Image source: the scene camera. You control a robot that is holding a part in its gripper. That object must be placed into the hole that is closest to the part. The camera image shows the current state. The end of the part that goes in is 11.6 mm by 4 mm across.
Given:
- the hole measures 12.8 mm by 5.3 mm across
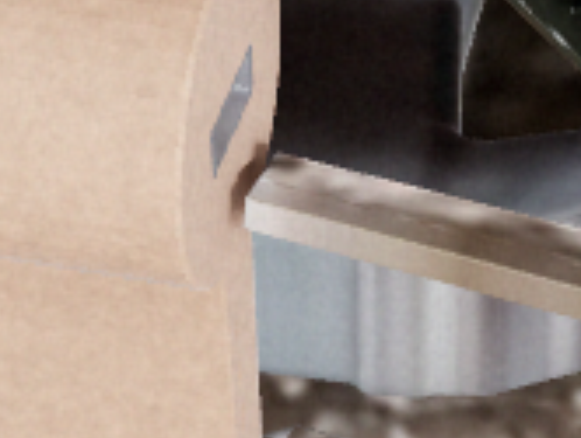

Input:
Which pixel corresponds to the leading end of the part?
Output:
(256, 188)
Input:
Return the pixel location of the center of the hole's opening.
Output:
(232, 110)
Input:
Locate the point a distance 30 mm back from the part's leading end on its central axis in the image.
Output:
(526, 259)
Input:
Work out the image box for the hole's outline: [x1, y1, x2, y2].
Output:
[213, 53, 250, 169]
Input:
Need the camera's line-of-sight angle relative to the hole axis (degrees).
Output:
76°
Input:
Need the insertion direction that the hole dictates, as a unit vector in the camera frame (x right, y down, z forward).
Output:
[-0.95, -0.13, 0.29]
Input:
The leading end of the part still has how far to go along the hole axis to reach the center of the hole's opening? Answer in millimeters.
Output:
2.3 mm
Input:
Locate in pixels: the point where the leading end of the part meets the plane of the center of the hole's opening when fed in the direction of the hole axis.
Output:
(234, 185)
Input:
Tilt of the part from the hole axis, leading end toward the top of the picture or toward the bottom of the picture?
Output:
up
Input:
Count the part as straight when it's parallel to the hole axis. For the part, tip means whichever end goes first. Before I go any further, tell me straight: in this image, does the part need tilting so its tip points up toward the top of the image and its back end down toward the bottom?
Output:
No
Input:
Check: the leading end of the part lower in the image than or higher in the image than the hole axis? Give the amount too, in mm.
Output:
lower, 7.7 mm
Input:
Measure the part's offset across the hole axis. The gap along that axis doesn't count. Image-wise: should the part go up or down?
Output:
Up
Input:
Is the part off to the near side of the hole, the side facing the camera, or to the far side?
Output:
far
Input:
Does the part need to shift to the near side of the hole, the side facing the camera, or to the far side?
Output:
near
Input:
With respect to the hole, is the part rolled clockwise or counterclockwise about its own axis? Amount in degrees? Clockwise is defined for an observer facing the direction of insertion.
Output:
clockwise, 12°
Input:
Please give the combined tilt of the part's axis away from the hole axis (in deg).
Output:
7°
